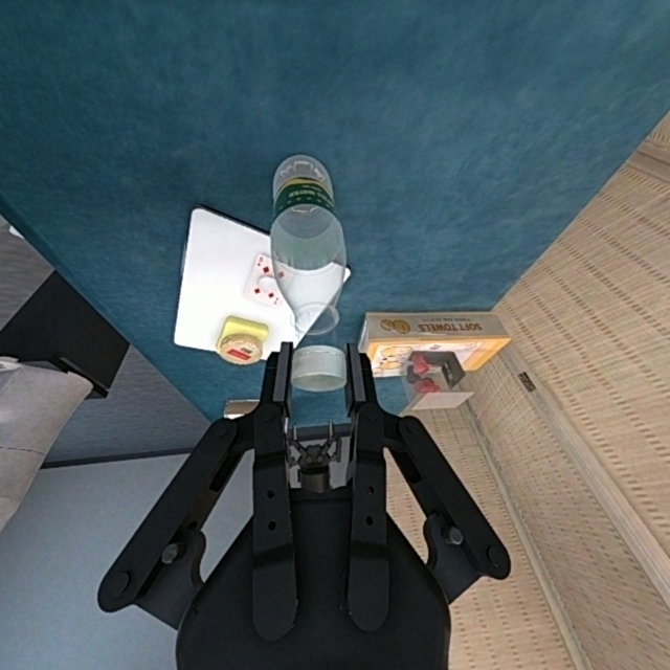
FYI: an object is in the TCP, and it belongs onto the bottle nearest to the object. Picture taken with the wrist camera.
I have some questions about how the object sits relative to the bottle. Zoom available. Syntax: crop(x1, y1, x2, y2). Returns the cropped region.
crop(270, 280, 380, 390)
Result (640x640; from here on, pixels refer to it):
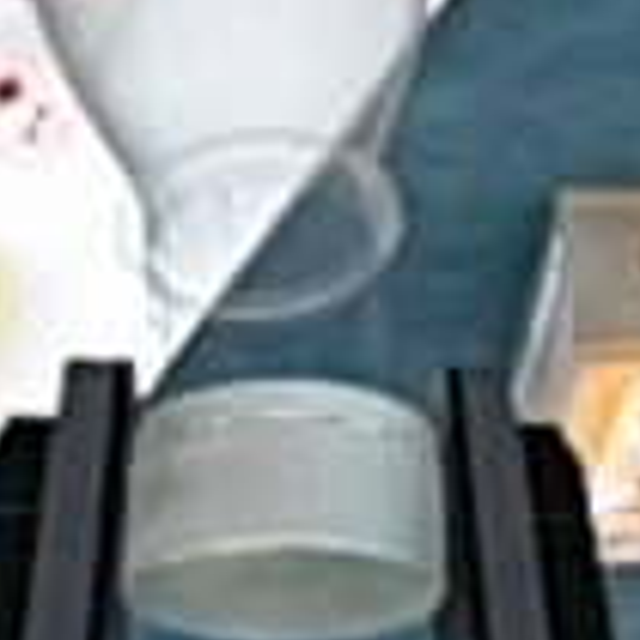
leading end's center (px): (286, 445)
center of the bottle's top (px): (272, 361)
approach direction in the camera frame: [-0.12, -0.80, 0.59]
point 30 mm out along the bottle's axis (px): (298, 631)
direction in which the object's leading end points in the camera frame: [-0.02, -0.87, 0.48]
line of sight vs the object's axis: 66 degrees
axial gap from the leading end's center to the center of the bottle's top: 7 mm
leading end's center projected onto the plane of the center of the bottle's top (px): (281, 385)
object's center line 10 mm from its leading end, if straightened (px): (295, 531)
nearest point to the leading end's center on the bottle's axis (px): (277, 421)
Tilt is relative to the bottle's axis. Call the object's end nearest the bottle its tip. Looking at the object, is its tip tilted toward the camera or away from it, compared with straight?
toward
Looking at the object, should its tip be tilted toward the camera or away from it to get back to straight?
away
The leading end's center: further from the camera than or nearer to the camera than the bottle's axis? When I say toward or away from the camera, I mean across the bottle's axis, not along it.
further
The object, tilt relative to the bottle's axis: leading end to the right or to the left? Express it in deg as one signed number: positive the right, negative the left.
+6
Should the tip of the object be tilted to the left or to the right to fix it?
The tip should be tilted to the left.
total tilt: 10 degrees
